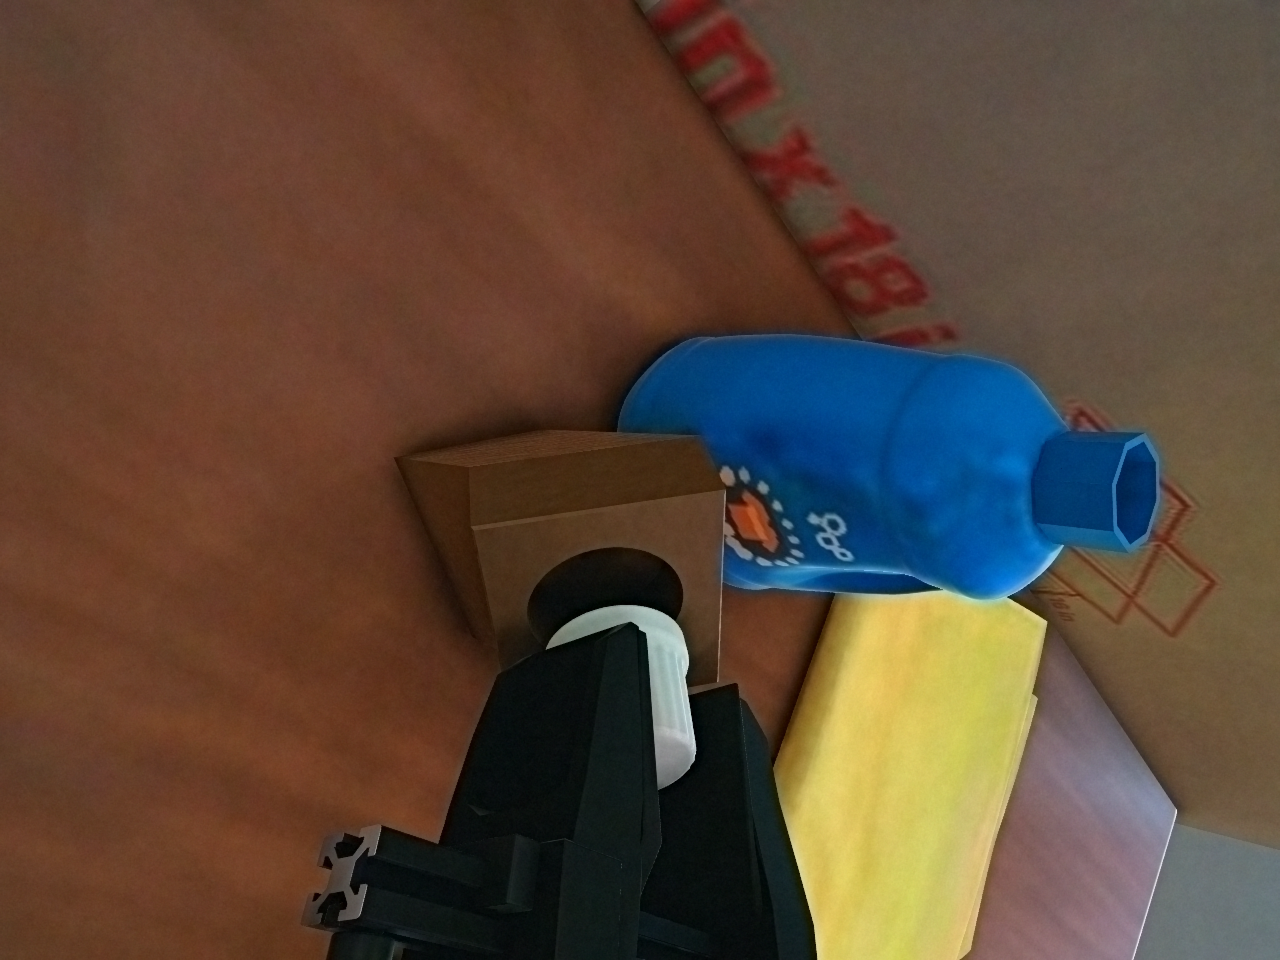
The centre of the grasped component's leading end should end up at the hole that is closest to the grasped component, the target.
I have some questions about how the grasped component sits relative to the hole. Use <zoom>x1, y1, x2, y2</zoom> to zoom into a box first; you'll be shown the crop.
<zoom>450, 460, 700, 710</zoom>
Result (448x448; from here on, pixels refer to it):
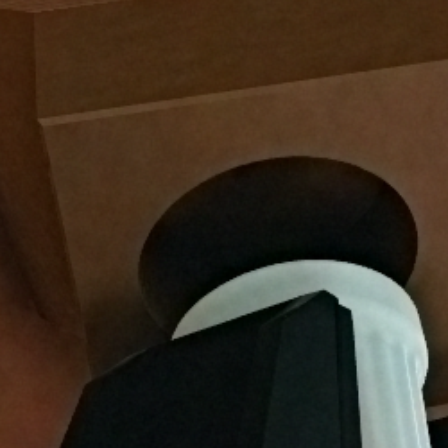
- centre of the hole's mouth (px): (280, 264)
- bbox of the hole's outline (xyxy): [138, 156, 418, 361]
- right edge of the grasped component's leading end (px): (417, 312)
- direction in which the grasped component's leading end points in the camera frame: [-0.17, -0.65, 0.74]
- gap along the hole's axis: 5 mm
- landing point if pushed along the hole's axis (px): (286, 305)

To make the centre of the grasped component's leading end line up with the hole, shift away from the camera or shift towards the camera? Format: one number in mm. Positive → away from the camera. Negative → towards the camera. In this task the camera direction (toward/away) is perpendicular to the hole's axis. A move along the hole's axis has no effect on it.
-6

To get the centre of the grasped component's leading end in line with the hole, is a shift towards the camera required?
yes

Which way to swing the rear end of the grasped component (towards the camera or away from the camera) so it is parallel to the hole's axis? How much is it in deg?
4° towards

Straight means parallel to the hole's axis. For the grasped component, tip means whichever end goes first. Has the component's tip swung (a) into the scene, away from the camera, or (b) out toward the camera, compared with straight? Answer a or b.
b

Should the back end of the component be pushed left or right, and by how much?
Right, 2°

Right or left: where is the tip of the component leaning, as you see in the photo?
right
